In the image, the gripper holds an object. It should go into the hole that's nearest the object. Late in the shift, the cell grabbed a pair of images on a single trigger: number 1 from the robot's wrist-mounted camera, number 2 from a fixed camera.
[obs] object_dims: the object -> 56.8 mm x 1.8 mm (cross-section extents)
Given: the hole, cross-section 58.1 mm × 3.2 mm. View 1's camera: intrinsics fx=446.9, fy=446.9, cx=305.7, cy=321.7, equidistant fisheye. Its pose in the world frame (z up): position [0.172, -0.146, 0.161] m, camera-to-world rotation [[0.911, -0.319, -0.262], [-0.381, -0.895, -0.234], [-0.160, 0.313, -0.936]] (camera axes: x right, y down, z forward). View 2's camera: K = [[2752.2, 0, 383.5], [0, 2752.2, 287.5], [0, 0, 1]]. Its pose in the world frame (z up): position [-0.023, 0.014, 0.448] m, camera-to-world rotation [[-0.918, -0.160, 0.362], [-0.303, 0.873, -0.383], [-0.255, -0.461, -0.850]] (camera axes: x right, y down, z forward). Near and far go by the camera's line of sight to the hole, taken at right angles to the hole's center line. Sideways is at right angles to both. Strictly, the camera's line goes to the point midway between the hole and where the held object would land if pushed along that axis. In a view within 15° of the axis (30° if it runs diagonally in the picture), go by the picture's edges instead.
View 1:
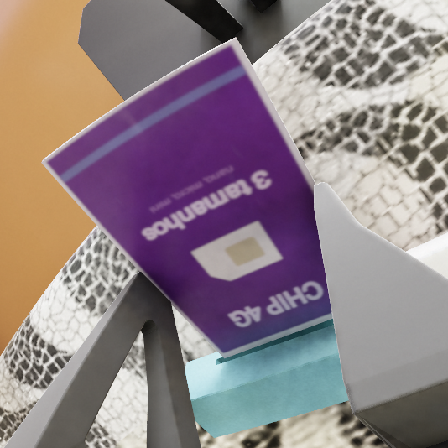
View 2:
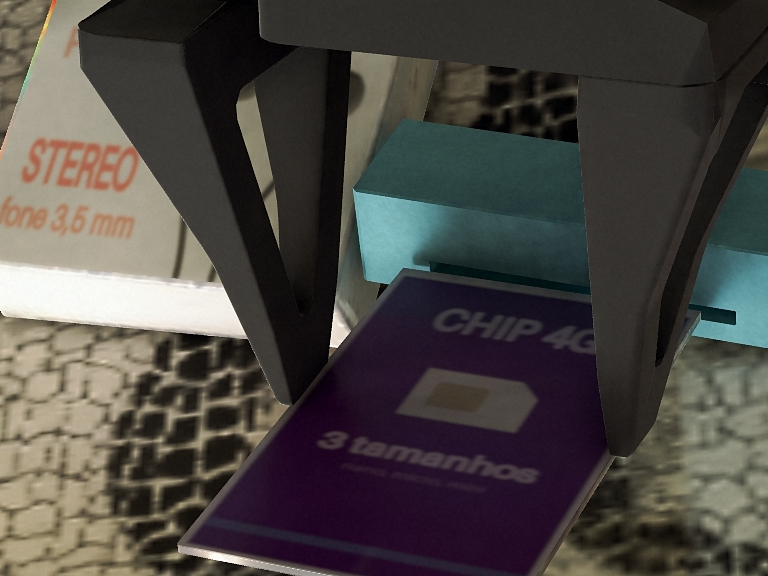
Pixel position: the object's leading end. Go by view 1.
(295, 330)

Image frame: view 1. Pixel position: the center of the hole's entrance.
(286, 337)

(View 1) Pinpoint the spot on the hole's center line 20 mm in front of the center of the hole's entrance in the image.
(259, 298)

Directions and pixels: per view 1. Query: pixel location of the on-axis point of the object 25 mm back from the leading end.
(260, 283)

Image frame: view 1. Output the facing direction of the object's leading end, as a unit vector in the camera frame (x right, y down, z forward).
[0.41, 0.58, 0.71]

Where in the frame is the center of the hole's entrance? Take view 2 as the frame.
(579, 292)

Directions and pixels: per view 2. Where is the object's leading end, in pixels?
(549, 293)

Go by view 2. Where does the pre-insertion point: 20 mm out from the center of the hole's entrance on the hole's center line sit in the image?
(541, 358)

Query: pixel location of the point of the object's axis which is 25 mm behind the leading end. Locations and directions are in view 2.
(498, 363)

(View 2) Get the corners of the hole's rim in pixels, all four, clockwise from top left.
(429, 260), (735, 311), (736, 325), (430, 274)

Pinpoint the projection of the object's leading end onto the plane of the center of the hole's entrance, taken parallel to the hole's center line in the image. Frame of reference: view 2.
(554, 284)

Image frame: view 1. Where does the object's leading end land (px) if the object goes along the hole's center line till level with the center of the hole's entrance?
(299, 335)

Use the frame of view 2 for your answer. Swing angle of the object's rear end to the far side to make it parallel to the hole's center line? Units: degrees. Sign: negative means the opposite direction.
+6

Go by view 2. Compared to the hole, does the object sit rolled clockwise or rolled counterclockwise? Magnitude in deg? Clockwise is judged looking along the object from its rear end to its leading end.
1 deg counterclockwise

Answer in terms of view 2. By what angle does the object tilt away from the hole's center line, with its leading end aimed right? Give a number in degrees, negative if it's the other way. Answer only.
+3

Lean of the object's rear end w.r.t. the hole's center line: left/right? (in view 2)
Left

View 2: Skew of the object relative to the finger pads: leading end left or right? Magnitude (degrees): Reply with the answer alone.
1 deg right
